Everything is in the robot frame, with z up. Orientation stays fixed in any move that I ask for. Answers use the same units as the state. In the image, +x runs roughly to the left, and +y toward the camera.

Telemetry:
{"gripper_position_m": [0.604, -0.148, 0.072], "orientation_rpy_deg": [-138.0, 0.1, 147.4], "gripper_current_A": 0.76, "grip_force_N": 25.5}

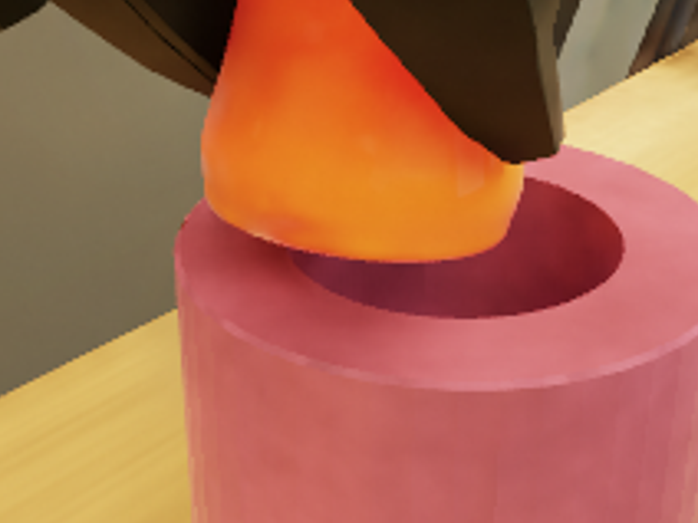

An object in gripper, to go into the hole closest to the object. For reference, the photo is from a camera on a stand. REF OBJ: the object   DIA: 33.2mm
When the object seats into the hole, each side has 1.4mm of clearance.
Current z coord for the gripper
0.072 m
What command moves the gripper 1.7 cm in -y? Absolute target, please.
[0.604, -0.165, 0.072]
